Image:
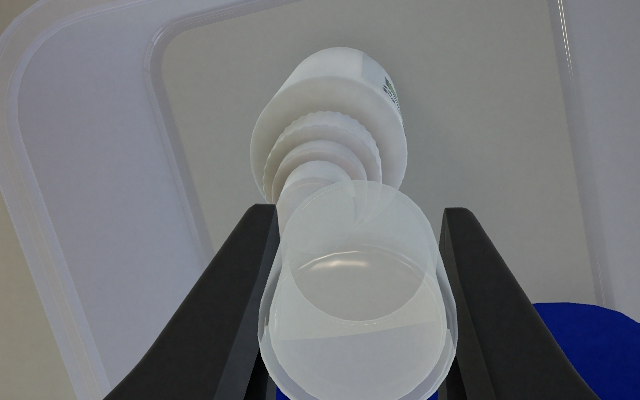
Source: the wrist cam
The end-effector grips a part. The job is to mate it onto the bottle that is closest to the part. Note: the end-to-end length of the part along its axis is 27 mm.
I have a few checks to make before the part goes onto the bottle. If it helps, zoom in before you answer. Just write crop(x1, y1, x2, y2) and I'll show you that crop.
crop(220, 80, 530, 390)
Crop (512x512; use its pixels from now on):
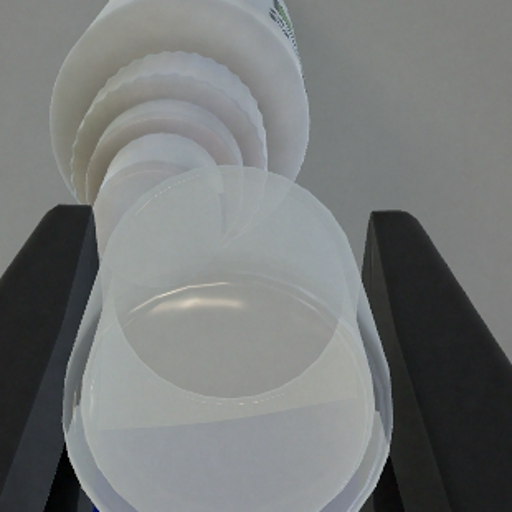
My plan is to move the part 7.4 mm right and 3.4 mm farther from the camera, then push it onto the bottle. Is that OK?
No. That move goes the wrong way. Move the part 7.4 mm left and 3.4 mm farther from the camera. Then guide it straight on.
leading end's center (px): (227, 288)
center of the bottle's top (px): (155, 227)
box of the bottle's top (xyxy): [89, 164, 221, 289]
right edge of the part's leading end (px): (356, 306)
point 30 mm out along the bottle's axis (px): (129, 341)
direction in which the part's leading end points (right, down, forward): [0.05, -0.25, 0.97]
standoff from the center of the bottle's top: 24.2 mm
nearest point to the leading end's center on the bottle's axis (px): (135, 314)
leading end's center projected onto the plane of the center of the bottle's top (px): (231, 205)
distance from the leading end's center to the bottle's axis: 8.1 mm
